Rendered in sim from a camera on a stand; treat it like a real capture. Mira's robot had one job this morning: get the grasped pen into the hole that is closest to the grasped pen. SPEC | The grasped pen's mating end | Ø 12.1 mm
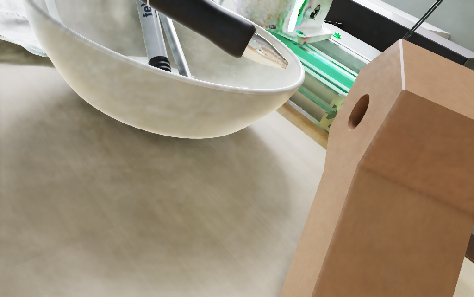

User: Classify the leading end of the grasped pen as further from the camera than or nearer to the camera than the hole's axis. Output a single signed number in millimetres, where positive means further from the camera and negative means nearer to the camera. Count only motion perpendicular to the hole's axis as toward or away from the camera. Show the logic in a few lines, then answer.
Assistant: Leading end at [286, 66], hole at [358, 112]
Gap along the axis ≈ 30.6 mm
Pushed straight in, it lands at [372, 103]
Its miss has a component of 8.9 px nearer to the camera
Scale that way ≈ 1.0 px/mm
Offset = 8.9 / 1.0 = 8.9 mm
Answer: -8.9
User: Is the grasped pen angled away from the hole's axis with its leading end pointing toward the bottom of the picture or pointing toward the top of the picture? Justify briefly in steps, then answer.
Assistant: Leading end at [286, 66]
30 mm back along its center line: [204, 17]
If it were straight, that would be at [199, 28]
The difference has a component of 12.1 px toward the top of the picture
At about 3.32 px/mm, that's 12.1 / 3.32 = 3.6 mm
Its tail end leans asin(3.6 / 30) = 7° that way, so its leading end points toward the bottom of the picture
Answer: Down
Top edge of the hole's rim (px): [367, 94]
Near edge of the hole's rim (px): [364, 115]
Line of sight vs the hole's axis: 72°
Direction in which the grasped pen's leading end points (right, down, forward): [0.87, 0.49, 0.09]
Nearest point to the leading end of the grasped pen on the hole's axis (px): [278, 78]
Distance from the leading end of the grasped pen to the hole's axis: 9.9 mm
